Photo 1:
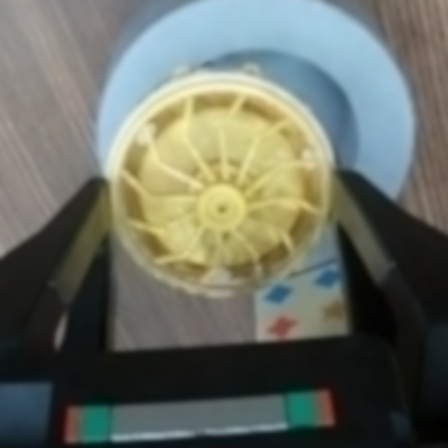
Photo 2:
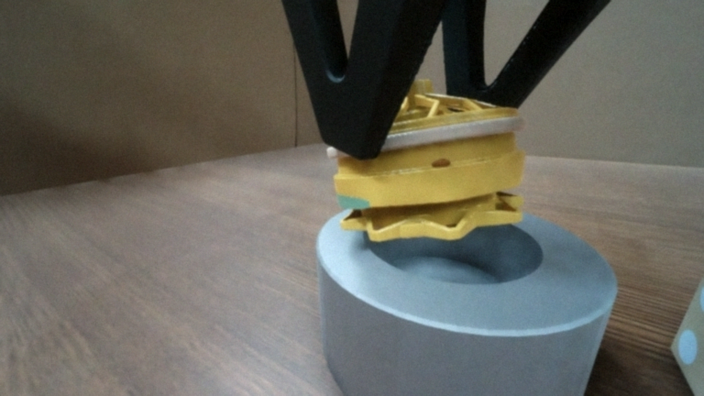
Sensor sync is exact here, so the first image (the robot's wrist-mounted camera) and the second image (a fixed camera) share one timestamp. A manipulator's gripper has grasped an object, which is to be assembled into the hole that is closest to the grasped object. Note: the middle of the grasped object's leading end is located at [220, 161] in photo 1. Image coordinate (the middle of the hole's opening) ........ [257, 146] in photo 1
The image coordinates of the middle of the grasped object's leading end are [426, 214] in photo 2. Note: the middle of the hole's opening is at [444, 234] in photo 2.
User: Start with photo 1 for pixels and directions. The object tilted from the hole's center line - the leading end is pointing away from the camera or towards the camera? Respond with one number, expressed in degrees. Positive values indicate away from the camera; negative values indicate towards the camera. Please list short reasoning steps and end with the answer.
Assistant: If it were straight, the object would be seen about 28° from end-on
It's seen about 15° from end-on
Its rear end leans 28 - 15 = 13° towards the camera, so its leading end points away from the camera
=> 13

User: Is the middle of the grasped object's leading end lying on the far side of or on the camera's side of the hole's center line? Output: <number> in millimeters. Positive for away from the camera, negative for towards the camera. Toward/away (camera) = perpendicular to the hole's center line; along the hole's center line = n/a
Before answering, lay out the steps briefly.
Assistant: Photo 1: leading end at [220, 161], hole at [257, 146]
Photo 2: leading end at [426, 214], hole at [444, 234]
Let g be the gap along the axis, d the offset away from photo 1's camera, and s the offset to the right in photo 1
s ≈ -9.2 mm
In photo 1 it looks 2.7 mm out along the axis: 0.45 g + 0.89 d + 0.04 s = 2.7
In photo 2 it looks 5.1 mm out along the axis: 0.91 g - 0.21 d + 0.36 s = 5.1
Solving: g = 9.0 mm, d = -1.1 mm
=> -1.1
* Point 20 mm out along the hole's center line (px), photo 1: [261, 184]
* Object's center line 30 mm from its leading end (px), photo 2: [414, 108]
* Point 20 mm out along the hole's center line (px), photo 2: [450, 172]
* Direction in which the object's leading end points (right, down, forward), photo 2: [0.15, 0.98, 0.15]
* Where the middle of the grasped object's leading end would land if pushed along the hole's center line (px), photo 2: [424, 242]
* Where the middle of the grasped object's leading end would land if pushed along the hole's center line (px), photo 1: [220, 144]

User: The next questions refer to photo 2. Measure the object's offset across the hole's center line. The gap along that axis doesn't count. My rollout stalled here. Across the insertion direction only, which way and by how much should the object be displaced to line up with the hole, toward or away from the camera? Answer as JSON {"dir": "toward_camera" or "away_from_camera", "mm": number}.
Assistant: {"dir": "away_from_camera", "mm": 7.2}

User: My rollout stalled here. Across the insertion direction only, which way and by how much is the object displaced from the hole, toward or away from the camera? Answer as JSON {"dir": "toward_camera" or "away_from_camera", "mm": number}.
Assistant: {"dir": "toward_camera", "mm": 7.2}
